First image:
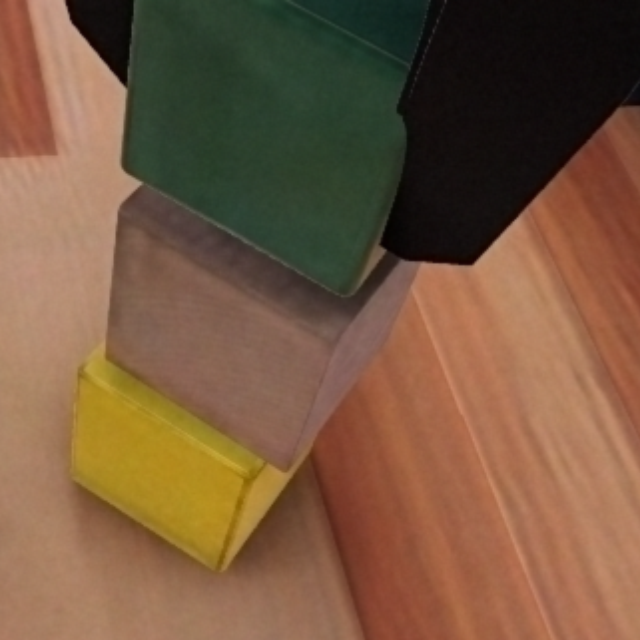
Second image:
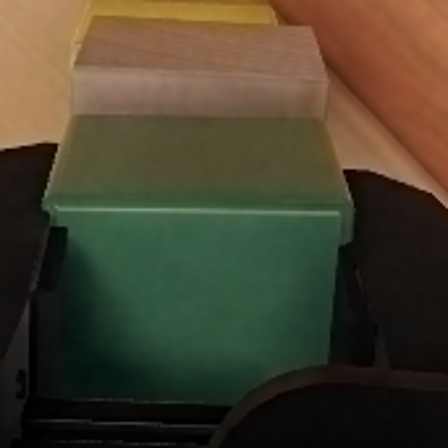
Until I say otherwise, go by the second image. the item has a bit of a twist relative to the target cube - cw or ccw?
ccw
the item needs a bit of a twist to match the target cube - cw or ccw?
cw
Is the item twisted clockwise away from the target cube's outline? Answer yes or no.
No
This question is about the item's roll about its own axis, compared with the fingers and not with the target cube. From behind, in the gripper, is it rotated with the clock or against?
against
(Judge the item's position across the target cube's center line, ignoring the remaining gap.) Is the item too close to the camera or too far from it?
Too far
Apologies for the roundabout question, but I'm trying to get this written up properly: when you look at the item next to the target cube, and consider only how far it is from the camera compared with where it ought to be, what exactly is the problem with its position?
It's too far from the camera
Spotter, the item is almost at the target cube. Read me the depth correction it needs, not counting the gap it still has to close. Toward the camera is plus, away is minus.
+2.5 mm
